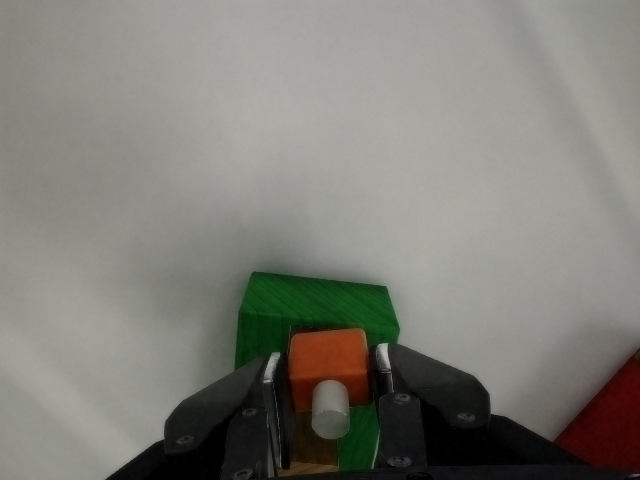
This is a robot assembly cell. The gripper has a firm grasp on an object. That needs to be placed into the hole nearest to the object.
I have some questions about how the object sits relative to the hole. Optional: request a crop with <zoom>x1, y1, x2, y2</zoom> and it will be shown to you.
<zoom>240, 280, 440, 480</zoom>
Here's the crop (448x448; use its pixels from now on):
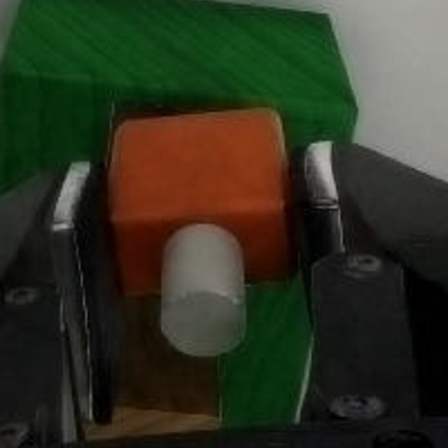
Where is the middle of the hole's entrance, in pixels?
[189, 156]
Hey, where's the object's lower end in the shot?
[200, 147]
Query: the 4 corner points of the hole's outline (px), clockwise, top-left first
[111, 102], [280, 120], [264, 209], [101, 192]
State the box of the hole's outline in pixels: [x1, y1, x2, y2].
[101, 102, 280, 209]
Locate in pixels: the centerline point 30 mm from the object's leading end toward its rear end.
[203, 288]
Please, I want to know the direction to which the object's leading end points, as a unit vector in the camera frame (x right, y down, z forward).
[0.01, -0.35, 0.94]
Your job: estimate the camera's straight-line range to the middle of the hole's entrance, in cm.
16.7 cm
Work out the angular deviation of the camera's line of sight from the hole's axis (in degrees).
33 degrees
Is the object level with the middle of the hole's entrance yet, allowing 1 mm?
No
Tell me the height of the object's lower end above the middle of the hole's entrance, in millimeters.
9 mm
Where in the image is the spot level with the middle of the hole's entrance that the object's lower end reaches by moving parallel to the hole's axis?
[199, 116]
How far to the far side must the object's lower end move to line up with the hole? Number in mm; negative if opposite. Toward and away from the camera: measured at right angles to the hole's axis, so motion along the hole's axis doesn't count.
7
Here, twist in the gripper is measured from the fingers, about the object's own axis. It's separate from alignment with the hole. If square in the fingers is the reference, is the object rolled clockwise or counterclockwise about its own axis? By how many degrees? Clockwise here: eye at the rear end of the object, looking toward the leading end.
0 degrees
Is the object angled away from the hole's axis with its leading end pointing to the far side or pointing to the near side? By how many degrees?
Near side, 1 degree
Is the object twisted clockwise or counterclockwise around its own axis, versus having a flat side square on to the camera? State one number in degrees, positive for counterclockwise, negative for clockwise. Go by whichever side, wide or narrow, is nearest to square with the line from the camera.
5
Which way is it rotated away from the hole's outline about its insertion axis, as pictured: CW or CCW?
CCW
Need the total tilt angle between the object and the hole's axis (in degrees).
1 degree
